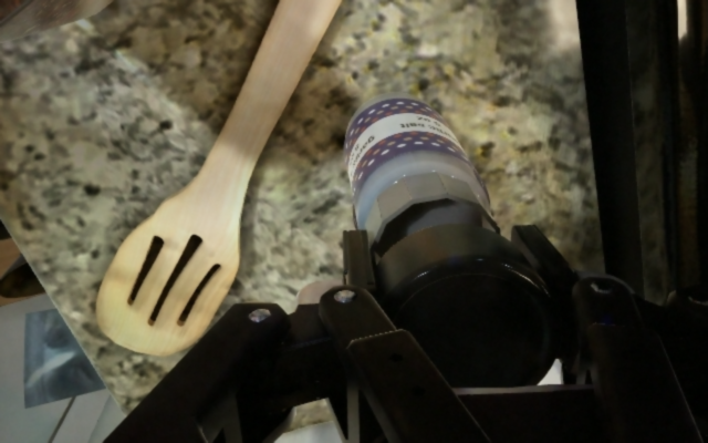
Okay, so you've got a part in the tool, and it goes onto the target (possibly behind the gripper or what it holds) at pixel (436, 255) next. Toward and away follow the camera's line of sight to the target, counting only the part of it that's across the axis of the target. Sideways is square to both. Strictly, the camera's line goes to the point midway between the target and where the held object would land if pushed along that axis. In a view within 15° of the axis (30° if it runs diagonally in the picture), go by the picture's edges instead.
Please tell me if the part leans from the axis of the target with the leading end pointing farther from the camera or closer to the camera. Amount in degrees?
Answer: 3 degrees farther
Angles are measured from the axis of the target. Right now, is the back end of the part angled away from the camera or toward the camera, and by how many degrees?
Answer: Toward the camera, 3 degrees
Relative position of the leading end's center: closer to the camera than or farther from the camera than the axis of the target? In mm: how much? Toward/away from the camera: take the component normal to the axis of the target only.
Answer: 3 mm farther
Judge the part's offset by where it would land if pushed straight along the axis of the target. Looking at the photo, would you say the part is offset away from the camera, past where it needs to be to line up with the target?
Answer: Yes
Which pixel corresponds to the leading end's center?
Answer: [449, 297]
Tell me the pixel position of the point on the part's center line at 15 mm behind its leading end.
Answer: [461, 329]
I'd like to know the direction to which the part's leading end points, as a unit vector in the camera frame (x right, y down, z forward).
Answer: [-0.04, -0.39, 0.92]
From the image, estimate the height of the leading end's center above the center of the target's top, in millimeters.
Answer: 17
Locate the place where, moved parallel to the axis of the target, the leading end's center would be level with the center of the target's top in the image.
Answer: [437, 265]
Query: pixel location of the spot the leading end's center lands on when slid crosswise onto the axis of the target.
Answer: [447, 287]
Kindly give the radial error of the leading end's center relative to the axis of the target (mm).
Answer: 3
